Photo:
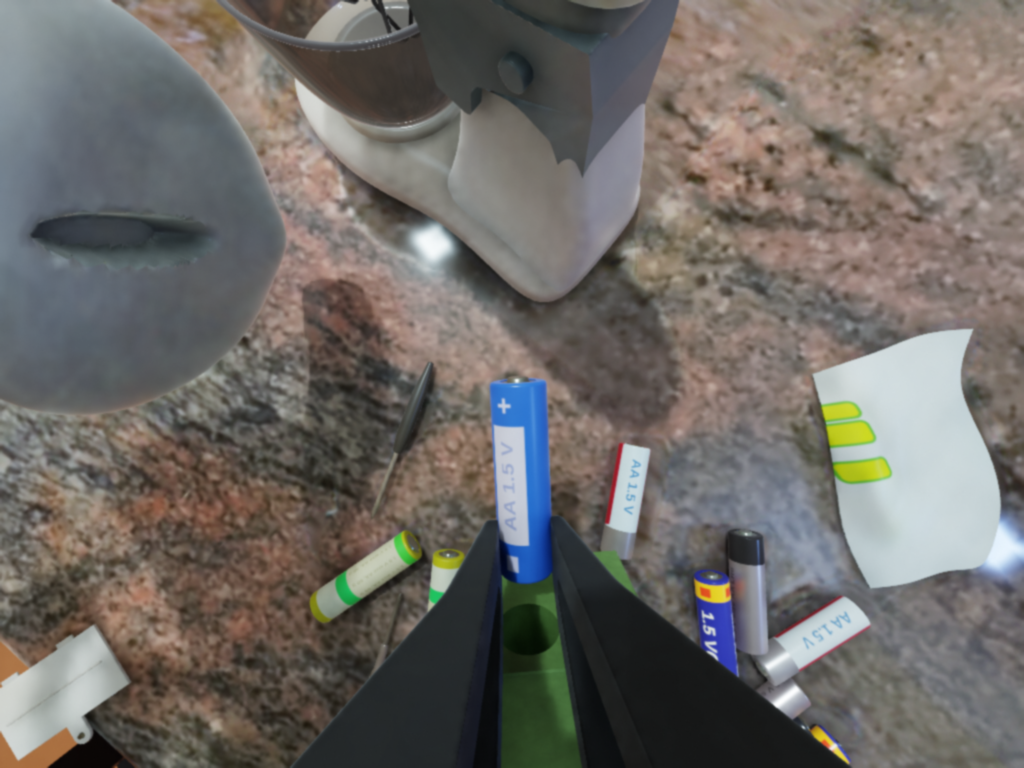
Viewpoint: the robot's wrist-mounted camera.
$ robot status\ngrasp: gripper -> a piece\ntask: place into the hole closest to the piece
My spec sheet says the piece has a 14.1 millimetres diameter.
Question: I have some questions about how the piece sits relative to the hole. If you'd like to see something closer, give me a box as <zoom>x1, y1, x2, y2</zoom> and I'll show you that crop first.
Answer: <zoom>330, 358, 740, 768</zoom>
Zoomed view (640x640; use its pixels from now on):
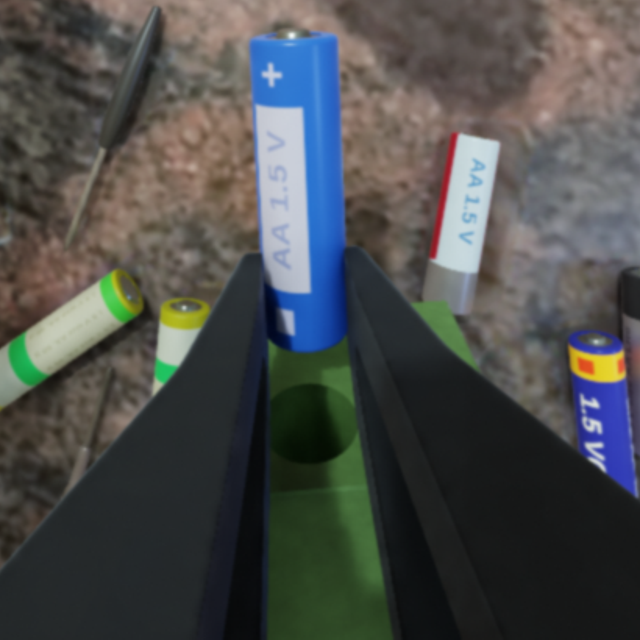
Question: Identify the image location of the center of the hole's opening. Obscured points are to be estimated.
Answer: (309,420)
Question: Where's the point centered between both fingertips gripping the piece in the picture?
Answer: (303,279)
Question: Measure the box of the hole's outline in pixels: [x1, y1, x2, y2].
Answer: [260, 383, 358, 464]
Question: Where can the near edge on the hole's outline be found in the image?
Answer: (311,464)
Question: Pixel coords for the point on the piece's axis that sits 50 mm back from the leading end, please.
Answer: (293,32)
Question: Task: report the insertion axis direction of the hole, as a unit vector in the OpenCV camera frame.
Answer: [0.05, 0.97, 0.23]
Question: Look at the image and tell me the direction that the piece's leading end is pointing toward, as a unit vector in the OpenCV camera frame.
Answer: [0.05, 0.99, 0.11]
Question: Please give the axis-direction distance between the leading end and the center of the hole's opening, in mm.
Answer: 18.5 mm
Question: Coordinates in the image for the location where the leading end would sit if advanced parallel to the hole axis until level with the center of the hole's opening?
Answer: (311,423)
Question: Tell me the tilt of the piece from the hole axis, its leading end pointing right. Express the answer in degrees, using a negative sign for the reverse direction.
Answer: 0
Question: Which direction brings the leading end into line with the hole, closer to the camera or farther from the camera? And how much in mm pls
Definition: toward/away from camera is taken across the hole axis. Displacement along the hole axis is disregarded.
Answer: Farther, 0.5 mm
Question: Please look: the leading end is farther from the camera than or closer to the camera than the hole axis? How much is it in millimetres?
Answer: Closer, 0.5 mm
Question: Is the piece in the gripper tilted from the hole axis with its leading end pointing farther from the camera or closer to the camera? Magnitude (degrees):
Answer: Closer, 7 degrees
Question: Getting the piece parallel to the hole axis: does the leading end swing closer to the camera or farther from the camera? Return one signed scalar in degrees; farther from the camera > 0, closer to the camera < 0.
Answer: 7
